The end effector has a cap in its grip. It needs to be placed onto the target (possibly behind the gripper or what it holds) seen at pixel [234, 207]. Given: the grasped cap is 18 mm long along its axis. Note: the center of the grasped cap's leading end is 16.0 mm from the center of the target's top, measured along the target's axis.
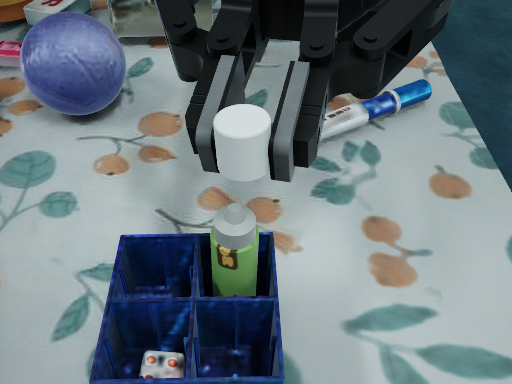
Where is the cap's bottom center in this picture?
[244, 164]

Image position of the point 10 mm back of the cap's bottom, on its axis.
[243, 140]

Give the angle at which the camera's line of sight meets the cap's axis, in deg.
51

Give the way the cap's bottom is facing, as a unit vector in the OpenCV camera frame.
[0.03, 0.74, 0.67]

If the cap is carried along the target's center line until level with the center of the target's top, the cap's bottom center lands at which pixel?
[243, 198]

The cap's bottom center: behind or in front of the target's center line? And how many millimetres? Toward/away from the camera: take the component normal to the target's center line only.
4.3 mm behind

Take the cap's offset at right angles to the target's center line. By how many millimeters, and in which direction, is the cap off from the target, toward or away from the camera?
4.3 mm away from the camera

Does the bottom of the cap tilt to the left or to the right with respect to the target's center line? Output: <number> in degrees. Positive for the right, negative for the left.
4

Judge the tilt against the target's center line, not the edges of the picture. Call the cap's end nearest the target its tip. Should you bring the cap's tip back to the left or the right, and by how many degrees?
The left, 4°
